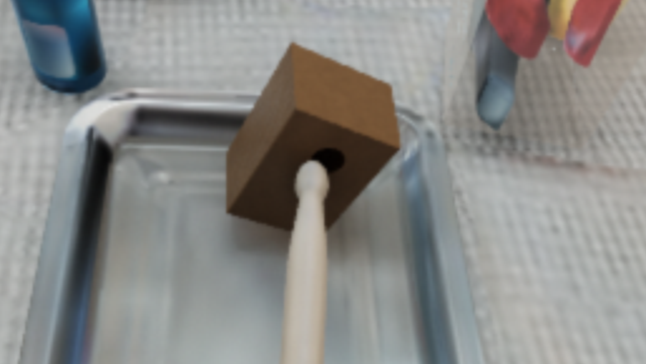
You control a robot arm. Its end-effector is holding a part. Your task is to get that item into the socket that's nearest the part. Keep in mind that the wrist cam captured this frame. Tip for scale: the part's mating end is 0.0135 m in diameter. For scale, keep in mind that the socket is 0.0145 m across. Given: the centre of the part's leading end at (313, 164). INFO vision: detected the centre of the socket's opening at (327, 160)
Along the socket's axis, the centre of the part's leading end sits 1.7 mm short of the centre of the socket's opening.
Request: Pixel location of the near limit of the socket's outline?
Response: (326, 148)
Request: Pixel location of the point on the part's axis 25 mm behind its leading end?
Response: (310, 212)
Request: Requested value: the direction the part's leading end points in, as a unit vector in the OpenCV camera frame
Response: [0.04, -0.90, 0.44]
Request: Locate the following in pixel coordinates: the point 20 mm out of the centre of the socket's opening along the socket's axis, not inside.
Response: (331, 198)
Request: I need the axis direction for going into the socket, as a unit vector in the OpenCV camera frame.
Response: [-0.06, -0.89, 0.46]
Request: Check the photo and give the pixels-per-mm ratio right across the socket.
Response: 2.4
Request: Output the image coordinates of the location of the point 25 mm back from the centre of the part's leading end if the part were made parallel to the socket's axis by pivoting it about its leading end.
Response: (316, 211)
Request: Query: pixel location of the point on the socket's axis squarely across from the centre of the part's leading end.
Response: (328, 163)
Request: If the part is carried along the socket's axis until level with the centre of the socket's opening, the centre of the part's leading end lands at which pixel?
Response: (312, 161)
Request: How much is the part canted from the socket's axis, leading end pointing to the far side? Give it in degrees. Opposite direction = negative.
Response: -0.6
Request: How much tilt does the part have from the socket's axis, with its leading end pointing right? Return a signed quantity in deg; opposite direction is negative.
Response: 5.9
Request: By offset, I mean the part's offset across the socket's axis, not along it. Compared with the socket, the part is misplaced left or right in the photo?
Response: Left
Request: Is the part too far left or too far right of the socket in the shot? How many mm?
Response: Left, 6.2 mm
